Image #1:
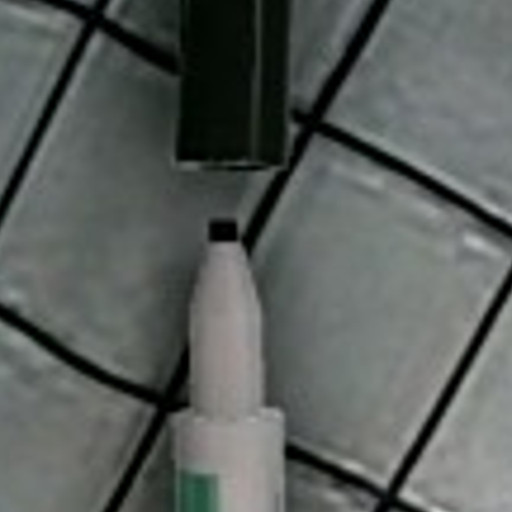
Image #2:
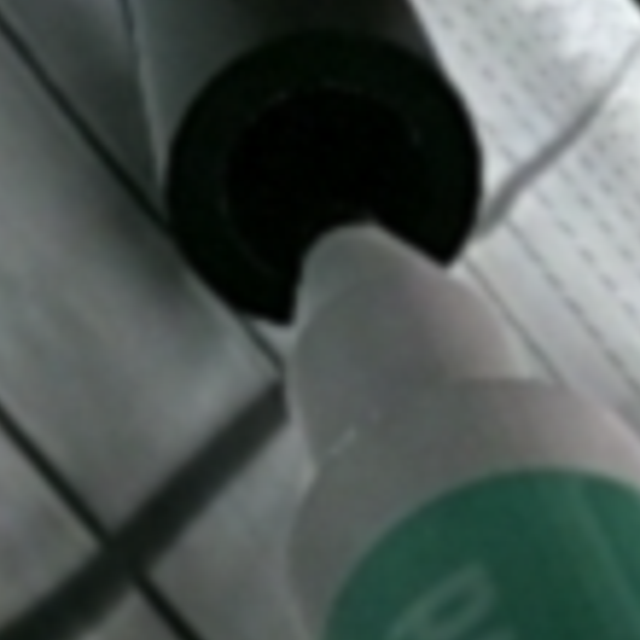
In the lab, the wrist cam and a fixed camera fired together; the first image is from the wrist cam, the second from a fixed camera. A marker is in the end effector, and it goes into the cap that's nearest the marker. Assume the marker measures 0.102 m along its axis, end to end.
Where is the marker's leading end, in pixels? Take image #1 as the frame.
(223, 220)
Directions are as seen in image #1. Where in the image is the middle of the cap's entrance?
(231, 167)
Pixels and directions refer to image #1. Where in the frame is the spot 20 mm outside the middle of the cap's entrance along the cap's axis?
(226, 308)
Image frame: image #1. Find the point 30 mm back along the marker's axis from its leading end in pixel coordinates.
(228, 432)
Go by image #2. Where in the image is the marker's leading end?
(339, 241)
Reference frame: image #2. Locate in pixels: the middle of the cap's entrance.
(327, 187)
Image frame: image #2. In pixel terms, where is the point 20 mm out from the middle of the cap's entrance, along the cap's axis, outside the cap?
(394, 370)
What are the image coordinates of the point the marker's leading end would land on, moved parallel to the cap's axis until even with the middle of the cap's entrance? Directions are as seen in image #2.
(316, 177)
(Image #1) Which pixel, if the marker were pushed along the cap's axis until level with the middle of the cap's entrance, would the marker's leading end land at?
(225, 167)
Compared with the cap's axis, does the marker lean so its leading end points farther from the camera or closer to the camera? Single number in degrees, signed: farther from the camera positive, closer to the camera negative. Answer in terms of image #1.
1
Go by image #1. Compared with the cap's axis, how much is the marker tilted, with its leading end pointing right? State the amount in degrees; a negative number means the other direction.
-3
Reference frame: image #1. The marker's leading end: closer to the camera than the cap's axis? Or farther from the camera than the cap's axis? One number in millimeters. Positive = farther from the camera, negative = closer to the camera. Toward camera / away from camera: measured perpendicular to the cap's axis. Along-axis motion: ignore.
0
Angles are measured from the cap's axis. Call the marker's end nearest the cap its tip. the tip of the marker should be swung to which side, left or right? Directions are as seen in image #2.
right
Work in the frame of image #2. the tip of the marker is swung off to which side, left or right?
left
